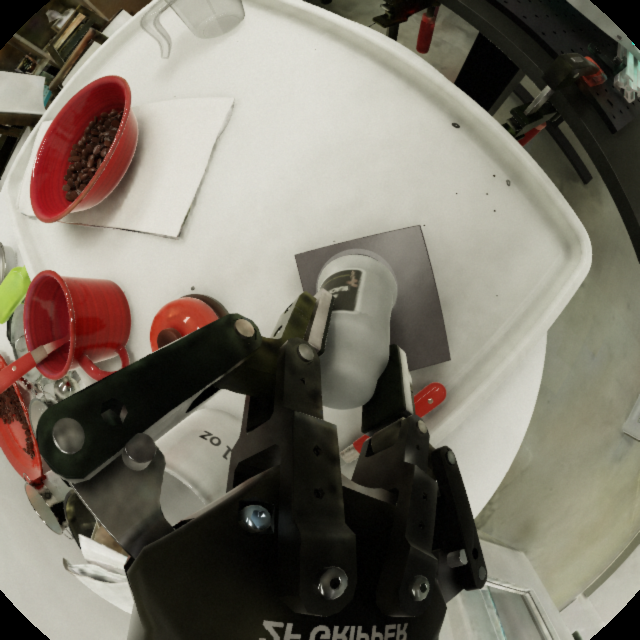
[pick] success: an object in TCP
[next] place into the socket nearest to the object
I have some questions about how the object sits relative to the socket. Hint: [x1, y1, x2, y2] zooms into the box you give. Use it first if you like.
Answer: [190, 100, 560, 470]
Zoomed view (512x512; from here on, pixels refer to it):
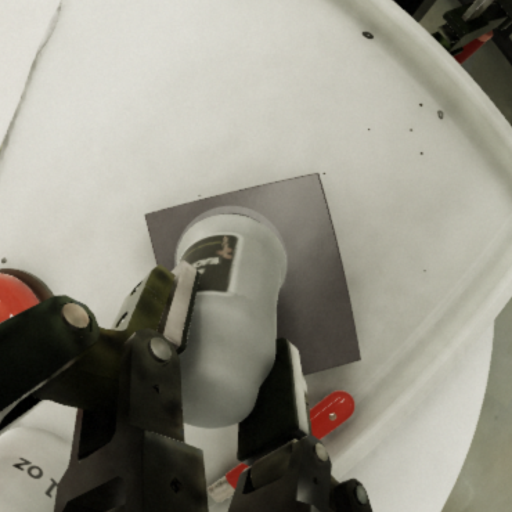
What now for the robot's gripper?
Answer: Swing the object's tail end 7.8 degrees right and 34.5 degrees toward the top of the picture, pivoting on its leading end. Move the object 0.6 mm right. Then push it straight in.
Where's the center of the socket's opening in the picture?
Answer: x=231, y=262
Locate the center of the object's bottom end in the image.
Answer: x=231, y=262
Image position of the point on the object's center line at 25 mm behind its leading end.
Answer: x=223, y=300
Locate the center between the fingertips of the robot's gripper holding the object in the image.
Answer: x=222, y=322
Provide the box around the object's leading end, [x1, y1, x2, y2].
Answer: [178, 213, 286, 304]
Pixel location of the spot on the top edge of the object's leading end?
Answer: x=227, y=212
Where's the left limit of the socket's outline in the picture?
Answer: x=181, y=262
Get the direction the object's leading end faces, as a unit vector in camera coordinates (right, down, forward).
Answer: [0.21, -0.63, 0.75]
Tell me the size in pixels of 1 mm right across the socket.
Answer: 2.2
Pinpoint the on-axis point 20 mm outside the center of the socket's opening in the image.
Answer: x=233, y=261
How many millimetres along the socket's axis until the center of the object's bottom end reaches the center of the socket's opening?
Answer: Hard to tell from nearly end-on: roughly 14 to 33 mm. A look from the side would help.
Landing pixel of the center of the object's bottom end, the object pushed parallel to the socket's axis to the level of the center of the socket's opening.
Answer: x=229, y=263
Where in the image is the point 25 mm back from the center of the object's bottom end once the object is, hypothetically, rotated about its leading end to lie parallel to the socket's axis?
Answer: x=234, y=260
